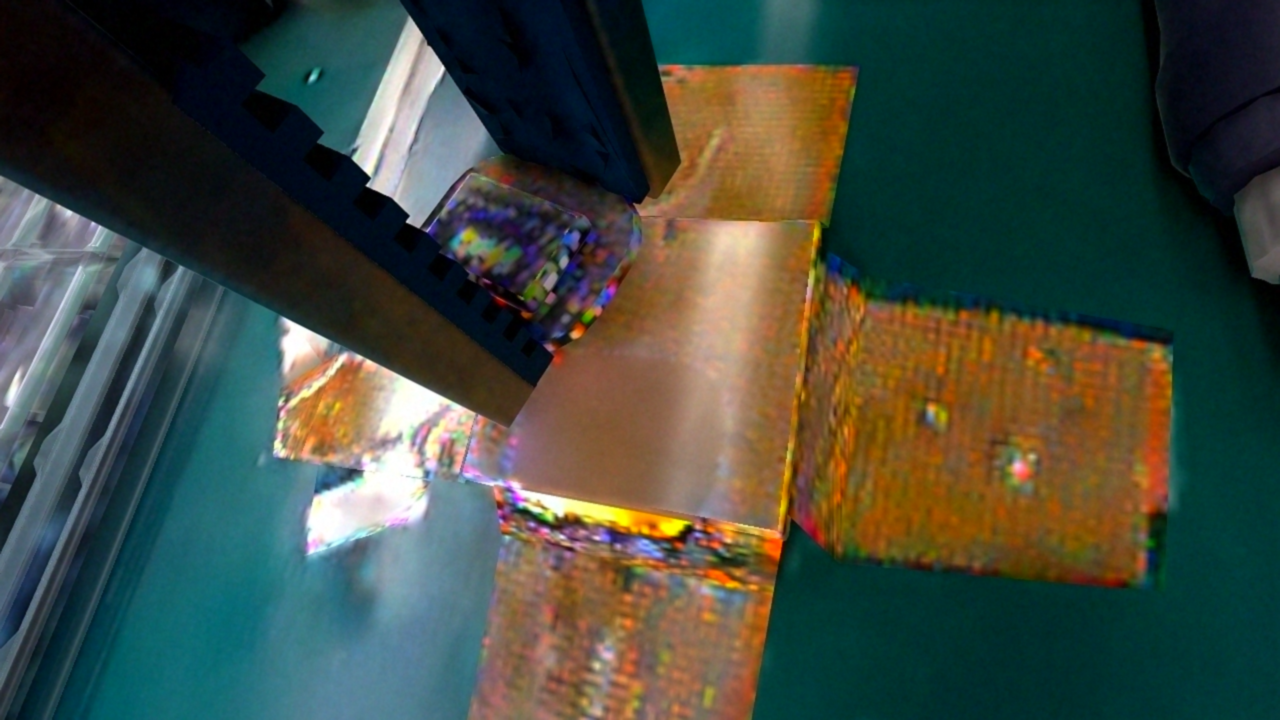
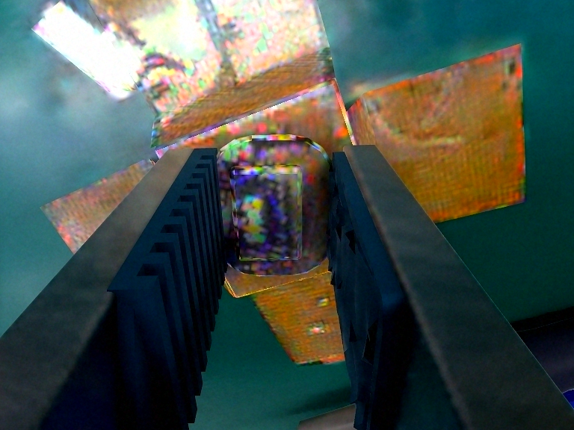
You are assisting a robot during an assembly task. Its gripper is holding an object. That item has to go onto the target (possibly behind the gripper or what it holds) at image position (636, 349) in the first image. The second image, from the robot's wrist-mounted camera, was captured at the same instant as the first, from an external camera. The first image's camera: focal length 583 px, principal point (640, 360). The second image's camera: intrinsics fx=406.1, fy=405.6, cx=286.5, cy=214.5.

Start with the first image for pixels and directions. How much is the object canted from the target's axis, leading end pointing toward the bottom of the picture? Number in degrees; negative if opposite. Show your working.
Leading end at (520, 247)
10 mm back along its center line: (476, 194)
If it were straight, that would be at (475, 199)
The difference has a component of 5.0 px toward the top of the picture
At about 8.24 px/mm, that's 5.0 / 8.24 = 0.6 mm
Its tail end leans asin(0.6 / 10) = 3° that way, so its leading end points toward the bottom of the picture
So: 3
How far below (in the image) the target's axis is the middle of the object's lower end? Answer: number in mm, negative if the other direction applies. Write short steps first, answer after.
Leading end at (520, 247), target at (636, 349)
Gap along the axis ≈ 21.9 mm
Pushed straight on, it lands at (585, 318)
Its miss has a component of 36.5 px toward the top of the picture
Scale that way ≈ 6.2 px/mm
Offset = 36.5 / 6.2 = 5.9 mm
So: -5.9
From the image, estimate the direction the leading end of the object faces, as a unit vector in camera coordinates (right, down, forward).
[0.27, 0.38, 0.89]
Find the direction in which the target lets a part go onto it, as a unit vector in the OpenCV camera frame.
[0.27, 0.32, 0.91]
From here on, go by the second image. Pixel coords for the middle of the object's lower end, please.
(273, 209)
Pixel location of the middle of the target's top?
(278, 205)
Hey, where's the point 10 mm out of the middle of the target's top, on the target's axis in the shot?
(275, 225)
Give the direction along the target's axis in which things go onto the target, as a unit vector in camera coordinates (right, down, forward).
[0.04, -0.47, 0.88]
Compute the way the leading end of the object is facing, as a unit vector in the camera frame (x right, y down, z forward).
[-0.01, -0.44, 0.90]
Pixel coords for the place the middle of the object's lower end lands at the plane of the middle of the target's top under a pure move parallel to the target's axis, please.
(280, 167)
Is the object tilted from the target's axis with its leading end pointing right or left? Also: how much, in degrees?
Left, 3°
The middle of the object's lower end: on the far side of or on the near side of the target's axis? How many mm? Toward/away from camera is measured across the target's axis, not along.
Near side, 9.9 mm
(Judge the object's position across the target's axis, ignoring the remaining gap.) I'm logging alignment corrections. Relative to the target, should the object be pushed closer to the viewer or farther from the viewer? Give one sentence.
It should be pushed farther from the viewer.
